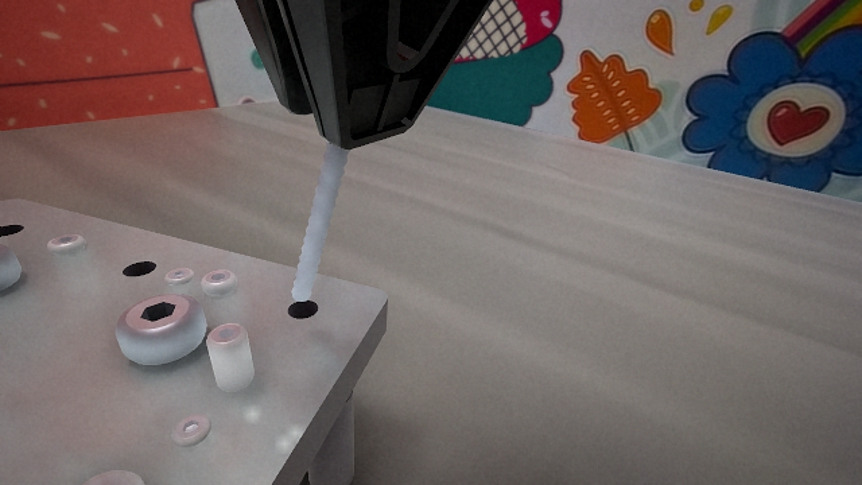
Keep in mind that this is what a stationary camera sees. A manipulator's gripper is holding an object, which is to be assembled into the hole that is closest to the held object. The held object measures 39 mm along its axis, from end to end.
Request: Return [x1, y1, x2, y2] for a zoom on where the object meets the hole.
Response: [180, 90, 500, 410]
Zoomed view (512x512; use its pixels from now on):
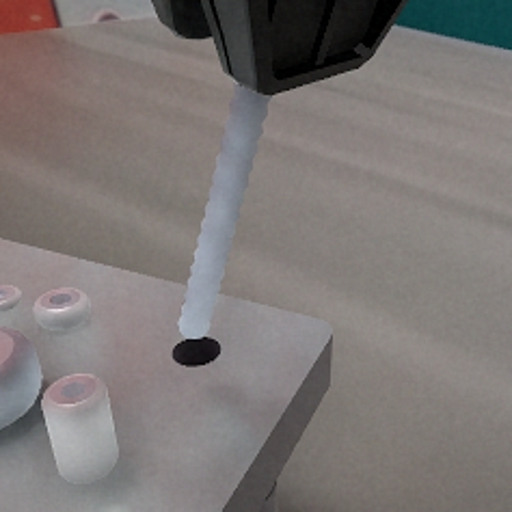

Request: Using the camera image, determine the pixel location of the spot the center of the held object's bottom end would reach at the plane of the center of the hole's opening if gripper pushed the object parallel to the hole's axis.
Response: (198, 386)

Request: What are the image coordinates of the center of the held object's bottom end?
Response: (193, 330)

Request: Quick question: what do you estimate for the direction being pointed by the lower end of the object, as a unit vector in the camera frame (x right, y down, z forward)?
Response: [-0.35, 0.80, 0.50]

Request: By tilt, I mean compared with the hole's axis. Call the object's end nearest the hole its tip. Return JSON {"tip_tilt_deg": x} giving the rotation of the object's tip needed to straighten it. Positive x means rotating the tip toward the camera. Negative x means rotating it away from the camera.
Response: {"tip_tilt_deg": 7}

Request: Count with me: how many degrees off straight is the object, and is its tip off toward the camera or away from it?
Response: 7 degrees, away from the camera.

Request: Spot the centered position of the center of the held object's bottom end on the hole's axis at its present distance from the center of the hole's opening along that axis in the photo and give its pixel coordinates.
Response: (192, 297)

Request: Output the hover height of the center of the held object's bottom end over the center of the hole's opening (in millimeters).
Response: 8

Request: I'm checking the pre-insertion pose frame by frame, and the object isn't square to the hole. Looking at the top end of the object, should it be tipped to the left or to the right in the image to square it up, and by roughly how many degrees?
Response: To the left, about 14°

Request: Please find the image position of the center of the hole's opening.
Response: (196, 351)

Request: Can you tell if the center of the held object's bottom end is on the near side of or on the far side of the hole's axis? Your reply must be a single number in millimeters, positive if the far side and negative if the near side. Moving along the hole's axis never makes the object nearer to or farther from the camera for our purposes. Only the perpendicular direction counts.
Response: -7

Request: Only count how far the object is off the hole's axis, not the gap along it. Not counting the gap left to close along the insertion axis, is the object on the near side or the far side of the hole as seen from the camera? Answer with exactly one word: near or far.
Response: near

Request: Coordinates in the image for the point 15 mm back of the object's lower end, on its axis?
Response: (220, 220)

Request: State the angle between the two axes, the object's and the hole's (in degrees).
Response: 15
